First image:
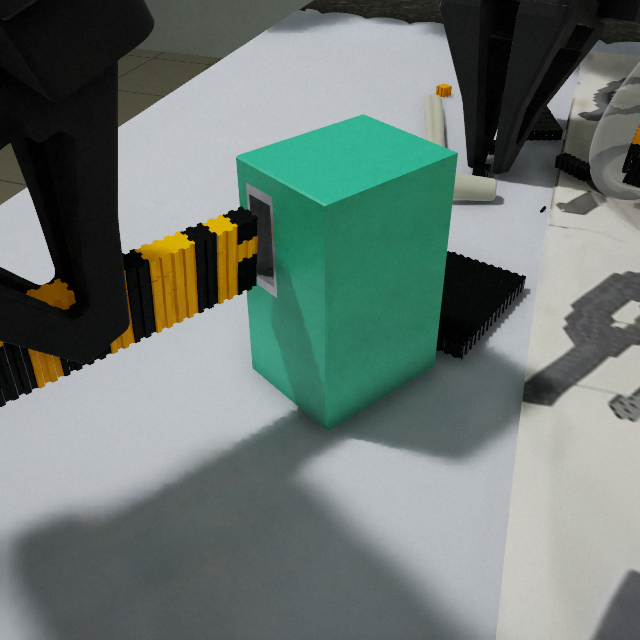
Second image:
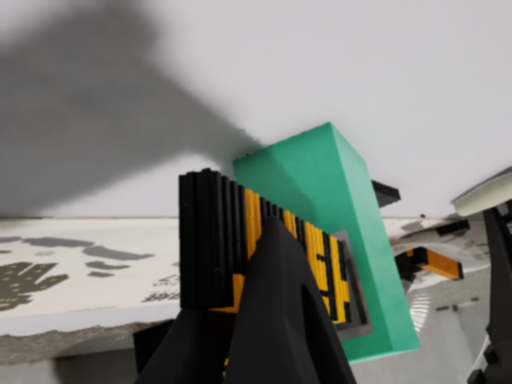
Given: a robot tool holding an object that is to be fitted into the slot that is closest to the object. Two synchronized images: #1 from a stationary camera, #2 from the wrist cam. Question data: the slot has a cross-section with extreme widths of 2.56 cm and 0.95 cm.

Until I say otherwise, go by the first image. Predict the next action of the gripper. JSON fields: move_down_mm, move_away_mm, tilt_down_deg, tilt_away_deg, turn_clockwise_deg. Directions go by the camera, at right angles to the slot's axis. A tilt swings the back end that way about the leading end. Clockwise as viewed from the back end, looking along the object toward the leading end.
{"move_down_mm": -0.1, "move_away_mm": 0.1, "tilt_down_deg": -1, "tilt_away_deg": 0, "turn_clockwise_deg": -9}

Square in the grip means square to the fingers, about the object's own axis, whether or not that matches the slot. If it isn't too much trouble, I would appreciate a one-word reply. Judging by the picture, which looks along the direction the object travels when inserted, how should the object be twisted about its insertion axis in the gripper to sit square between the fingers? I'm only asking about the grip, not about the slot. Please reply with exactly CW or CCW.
CCW

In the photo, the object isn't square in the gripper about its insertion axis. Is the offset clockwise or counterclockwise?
Clockwise
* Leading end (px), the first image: x=250, y=246
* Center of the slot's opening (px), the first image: x=261, y=241
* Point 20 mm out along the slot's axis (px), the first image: x=199, y=267
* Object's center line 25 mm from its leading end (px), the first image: x=170, y=281
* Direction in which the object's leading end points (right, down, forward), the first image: [0.76, -0.40, 0.51]
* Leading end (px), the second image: x=337, y=283
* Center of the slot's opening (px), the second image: x=341, y=284
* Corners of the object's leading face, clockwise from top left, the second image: x=322, y=246, x=344, y=243, x=352, y=323, x=329, y=325
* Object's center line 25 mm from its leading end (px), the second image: x=306, y=273
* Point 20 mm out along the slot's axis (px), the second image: x=319, y=278
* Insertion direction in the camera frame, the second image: [0.43, 0.24, 0.87]
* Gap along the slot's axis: 3.8 mm
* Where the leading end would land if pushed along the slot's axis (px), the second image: x=340, y=284
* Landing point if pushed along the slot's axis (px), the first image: x=262, y=242
